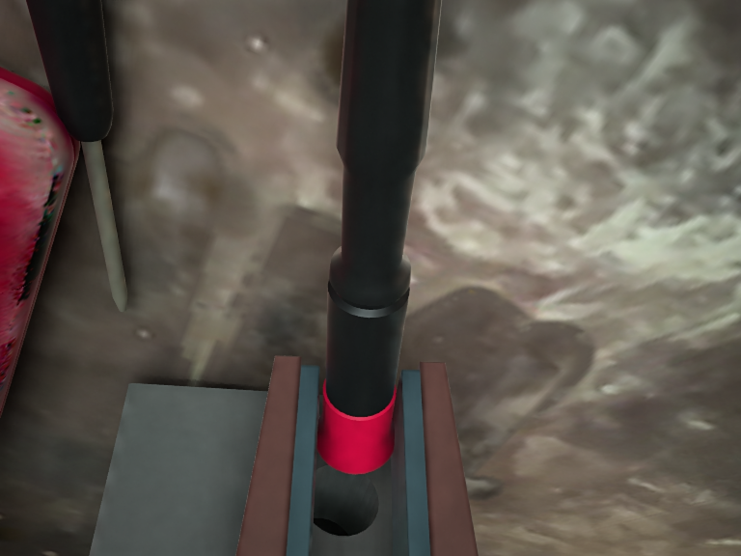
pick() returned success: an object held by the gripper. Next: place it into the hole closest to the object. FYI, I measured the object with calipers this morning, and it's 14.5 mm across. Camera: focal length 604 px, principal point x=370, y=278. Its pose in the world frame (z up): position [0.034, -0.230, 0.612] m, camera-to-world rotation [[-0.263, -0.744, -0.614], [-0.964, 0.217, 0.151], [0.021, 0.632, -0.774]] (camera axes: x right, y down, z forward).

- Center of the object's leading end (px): x=355, y=439
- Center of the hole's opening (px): x=340, y=498
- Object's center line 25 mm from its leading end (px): x=363, y=351
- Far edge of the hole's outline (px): x=352, y=467
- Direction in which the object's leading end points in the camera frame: [-0.06, 0.71, 0.70]
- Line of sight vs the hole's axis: 33°
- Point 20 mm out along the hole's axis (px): x=364, y=438
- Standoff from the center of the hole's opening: 0.0195 m
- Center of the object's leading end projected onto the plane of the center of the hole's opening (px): x=333, y=497
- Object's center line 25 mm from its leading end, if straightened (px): x=391, y=343
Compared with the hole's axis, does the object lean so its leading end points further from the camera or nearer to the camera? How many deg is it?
8° further
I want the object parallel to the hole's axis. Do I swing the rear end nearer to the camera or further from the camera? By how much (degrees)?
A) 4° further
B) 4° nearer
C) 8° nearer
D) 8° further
D
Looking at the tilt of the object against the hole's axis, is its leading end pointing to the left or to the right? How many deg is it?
8° right
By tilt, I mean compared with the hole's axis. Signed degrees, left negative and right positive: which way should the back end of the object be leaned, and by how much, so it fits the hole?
+8°
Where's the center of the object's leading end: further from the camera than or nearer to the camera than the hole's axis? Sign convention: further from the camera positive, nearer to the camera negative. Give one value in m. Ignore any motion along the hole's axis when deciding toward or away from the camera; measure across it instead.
-0.0005
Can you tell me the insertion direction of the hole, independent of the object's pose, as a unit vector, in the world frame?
[-0.87, 0.49, 0.00]
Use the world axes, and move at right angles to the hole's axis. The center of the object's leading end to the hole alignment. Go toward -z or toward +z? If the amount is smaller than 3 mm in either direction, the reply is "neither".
neither
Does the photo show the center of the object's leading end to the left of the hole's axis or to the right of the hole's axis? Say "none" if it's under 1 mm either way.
Left
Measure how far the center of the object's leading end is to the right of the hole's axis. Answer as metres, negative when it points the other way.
-0.0015
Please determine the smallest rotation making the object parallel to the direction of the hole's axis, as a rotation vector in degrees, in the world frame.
[3, 5, -10]
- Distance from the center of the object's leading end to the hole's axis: 0.0016 m
